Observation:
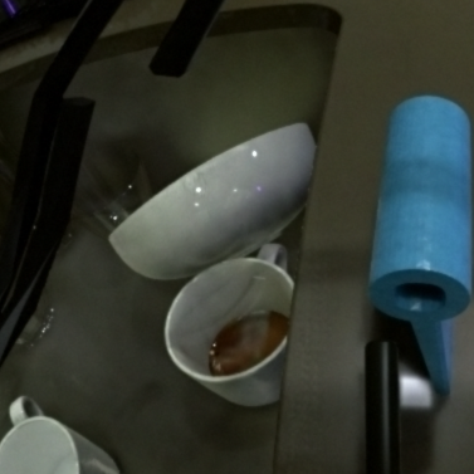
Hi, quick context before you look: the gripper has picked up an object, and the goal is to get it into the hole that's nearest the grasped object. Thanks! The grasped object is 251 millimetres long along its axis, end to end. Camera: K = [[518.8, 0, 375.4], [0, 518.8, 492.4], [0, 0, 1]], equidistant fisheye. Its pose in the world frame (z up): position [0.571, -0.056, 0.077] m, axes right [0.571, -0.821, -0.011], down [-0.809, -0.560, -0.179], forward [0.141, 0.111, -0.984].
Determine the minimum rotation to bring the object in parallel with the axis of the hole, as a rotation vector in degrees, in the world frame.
[0, 0, -6]
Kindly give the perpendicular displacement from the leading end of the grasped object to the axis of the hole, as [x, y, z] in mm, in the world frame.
[3.9, -6.8, 10.7]
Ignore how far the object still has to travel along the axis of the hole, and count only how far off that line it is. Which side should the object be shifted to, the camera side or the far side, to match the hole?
The camera side, 11 mm.
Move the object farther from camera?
No
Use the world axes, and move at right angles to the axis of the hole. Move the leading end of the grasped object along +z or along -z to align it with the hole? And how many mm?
+z, 11 mm
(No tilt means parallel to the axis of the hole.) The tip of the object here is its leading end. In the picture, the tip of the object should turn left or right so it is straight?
right
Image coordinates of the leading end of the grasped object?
[381, 344]
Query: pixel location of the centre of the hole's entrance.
[419, 297]
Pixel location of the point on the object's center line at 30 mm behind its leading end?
[383, 467]
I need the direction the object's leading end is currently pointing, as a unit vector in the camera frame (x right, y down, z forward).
[-0.01, -0.98, 0.18]
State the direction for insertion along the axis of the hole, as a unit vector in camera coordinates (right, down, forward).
[0.09, -0.98, 0.18]
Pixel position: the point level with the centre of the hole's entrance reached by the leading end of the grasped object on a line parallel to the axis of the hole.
[383, 318]
